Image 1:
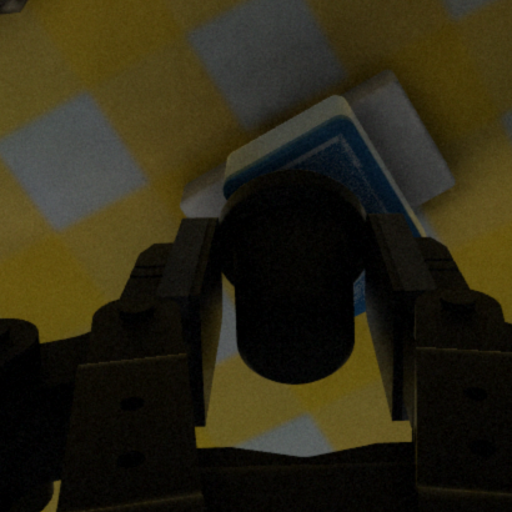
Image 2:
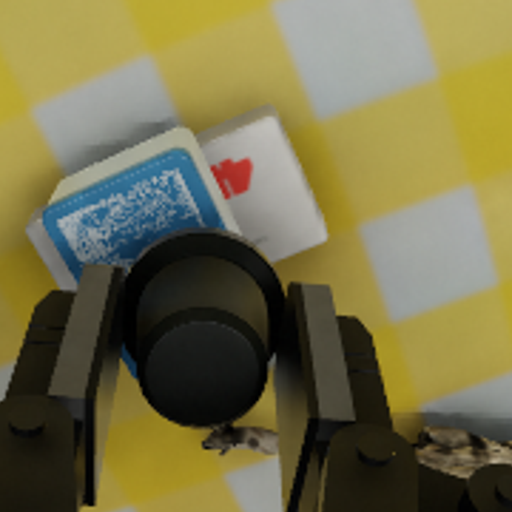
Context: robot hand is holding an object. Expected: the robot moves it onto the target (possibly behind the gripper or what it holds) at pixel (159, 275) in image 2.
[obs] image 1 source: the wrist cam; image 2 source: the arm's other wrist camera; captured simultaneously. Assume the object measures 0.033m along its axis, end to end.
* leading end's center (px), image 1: [292, 229]
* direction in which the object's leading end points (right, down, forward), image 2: [0.00, -0.36, 0.93]
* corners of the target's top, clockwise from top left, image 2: [34, 214], [184, 145], [277, 335], [137, 388]
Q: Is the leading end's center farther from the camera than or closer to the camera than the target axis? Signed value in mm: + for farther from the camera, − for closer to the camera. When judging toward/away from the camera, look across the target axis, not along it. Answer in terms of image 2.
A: 3.0
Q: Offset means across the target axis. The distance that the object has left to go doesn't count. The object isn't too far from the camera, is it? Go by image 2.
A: Yes, it is.
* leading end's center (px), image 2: [201, 304]
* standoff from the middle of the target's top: 4.5 mm
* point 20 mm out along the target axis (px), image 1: [340, 280]
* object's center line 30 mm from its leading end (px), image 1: [296, 335]
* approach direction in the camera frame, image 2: [0.02, -0.51, 0.86]
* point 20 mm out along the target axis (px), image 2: [151, 327]
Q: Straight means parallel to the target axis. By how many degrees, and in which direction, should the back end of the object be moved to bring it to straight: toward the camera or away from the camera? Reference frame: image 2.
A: 10.0°, away from the camera
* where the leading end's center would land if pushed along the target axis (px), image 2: [202, 293]
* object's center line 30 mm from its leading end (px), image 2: [202, 366]
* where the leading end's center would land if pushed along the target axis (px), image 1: [292, 219]
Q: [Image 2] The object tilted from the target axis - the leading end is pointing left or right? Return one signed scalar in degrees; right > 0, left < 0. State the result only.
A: -0.4
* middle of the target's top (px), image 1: [332, 231]
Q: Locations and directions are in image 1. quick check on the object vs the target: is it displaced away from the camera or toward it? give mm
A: toward the camera, 3.8 mm
